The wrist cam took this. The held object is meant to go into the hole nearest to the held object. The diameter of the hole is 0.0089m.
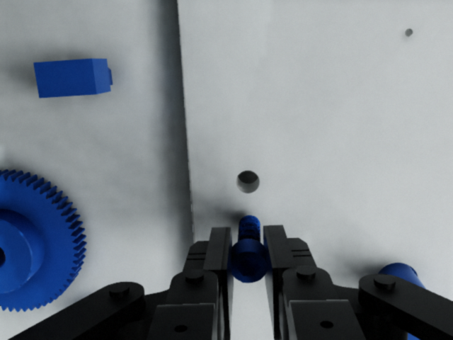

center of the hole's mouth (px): (247, 182)
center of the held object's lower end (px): (249, 224)
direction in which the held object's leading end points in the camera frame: [0.06, -0.40, 0.91]
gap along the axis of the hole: 0.37 cm
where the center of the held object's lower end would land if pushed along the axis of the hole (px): (249, 220)
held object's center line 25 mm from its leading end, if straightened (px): (248, 250)
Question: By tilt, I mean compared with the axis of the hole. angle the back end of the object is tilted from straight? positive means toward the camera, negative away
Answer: -10°
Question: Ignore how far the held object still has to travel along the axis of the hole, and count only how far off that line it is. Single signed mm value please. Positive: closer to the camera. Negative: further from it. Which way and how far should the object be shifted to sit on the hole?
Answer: 15.9
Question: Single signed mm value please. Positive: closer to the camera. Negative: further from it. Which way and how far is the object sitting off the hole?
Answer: -15.9
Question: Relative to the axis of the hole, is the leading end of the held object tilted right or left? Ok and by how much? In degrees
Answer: left, 1 degree
